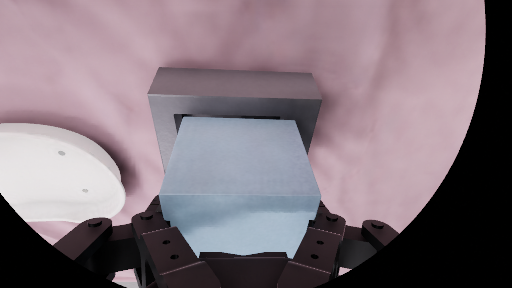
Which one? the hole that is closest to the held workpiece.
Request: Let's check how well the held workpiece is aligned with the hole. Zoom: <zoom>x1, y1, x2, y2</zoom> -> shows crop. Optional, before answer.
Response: <zoom>120, 18, 390, 288</zoom>
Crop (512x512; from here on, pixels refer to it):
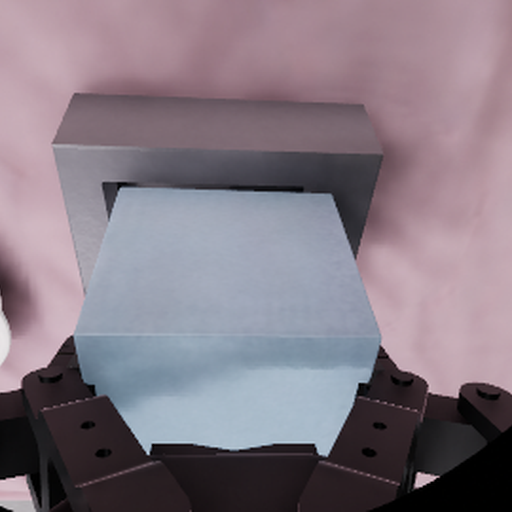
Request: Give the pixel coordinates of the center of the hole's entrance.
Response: (209, 262)
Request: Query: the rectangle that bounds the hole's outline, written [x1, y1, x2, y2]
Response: [101, 181, 317, 323]
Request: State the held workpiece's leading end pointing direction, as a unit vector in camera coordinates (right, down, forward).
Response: [-0.06, -0.56, 0.83]
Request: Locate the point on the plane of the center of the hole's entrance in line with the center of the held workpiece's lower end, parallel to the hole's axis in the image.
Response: (223, 262)
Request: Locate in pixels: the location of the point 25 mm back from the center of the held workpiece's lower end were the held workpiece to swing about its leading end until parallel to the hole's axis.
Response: (224, 328)
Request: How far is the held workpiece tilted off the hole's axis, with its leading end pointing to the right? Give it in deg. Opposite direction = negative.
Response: 0
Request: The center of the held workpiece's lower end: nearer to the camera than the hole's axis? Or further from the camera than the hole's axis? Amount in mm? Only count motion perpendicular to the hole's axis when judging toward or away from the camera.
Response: 0.1 mm further
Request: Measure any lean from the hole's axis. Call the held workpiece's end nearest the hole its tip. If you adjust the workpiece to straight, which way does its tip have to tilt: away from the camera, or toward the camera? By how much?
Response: Toward the camera, 8 degrees
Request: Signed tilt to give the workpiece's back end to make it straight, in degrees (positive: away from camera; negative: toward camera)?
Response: +8°
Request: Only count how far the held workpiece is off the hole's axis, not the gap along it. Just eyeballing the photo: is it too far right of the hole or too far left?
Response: It's too far right.
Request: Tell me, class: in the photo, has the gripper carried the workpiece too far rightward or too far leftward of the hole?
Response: It has carried it too far rightward.
